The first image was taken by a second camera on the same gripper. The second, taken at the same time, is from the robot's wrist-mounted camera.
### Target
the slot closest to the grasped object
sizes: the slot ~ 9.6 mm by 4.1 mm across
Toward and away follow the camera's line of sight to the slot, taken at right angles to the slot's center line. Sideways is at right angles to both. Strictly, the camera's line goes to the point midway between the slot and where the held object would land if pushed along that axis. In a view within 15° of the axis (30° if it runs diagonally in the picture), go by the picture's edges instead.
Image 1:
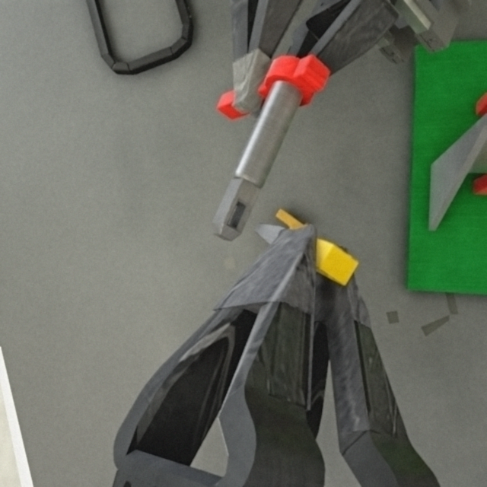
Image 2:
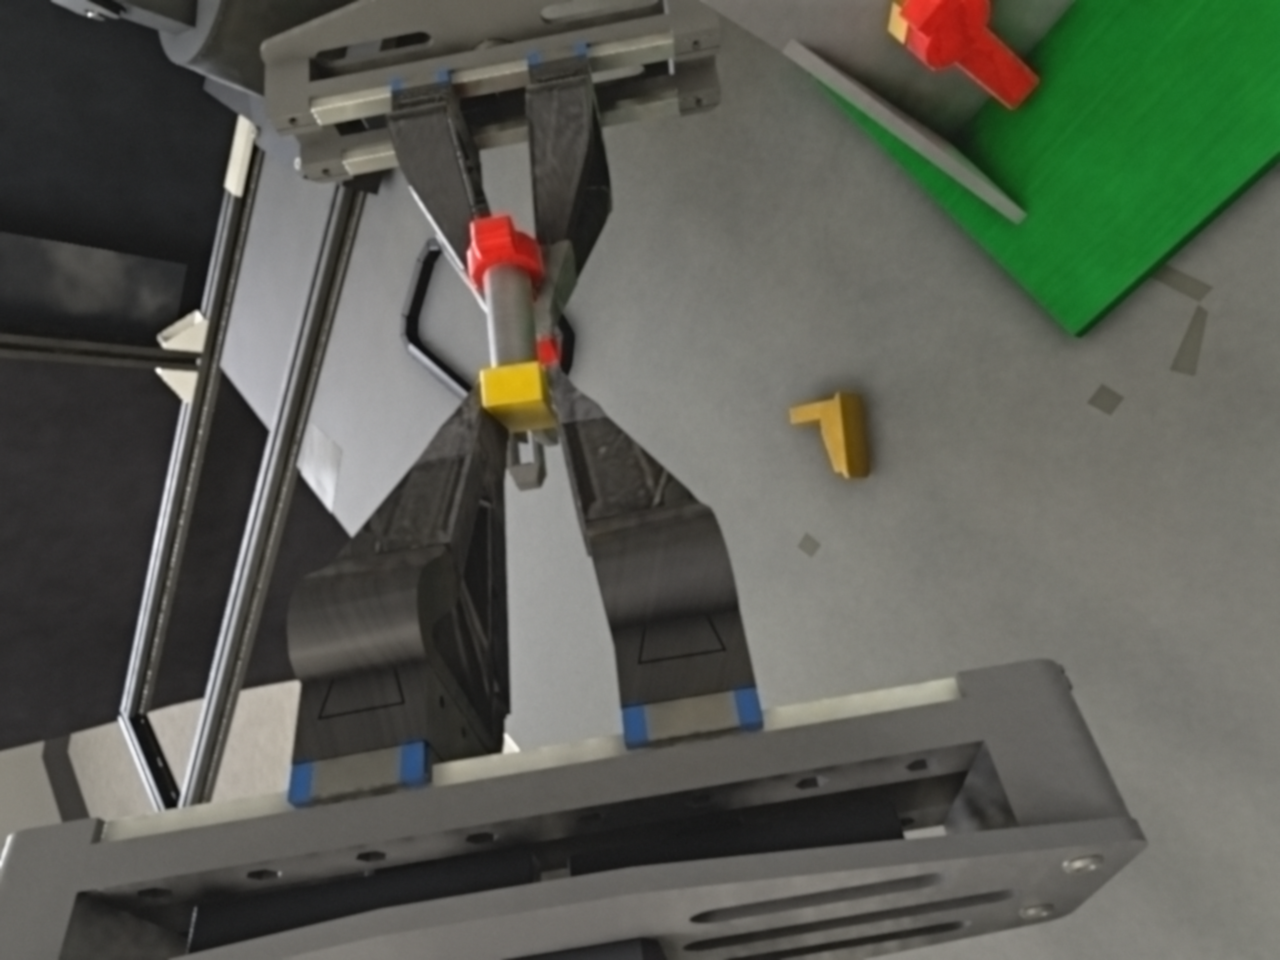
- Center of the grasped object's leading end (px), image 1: (259, 228)
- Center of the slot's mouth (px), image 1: (238, 214)
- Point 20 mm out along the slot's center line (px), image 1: (269, 215)
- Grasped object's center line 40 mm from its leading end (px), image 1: (323, 257)
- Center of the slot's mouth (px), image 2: (520, 445)
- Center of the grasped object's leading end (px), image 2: (552, 438)
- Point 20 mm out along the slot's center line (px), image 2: (501, 411)
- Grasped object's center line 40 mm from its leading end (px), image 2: (519, 394)
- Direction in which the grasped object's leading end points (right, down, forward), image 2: [0.07, 0.18, 0.98]
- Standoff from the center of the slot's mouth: 3.2 mm
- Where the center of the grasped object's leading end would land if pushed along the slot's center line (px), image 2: (555, 444)
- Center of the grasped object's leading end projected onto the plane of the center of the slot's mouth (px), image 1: (254, 228)
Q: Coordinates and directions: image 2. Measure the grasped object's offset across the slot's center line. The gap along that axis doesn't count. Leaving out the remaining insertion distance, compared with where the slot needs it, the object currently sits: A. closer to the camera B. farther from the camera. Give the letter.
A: A
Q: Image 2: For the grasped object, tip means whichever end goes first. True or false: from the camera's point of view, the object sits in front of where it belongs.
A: True
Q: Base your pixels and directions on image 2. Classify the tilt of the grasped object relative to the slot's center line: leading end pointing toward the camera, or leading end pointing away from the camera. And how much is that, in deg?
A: Away, 11°
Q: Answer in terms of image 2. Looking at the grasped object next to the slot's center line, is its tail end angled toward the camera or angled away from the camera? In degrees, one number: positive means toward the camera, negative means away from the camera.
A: 11
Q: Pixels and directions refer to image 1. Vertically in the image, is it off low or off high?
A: Low
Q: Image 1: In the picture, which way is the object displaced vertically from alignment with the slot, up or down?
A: Down
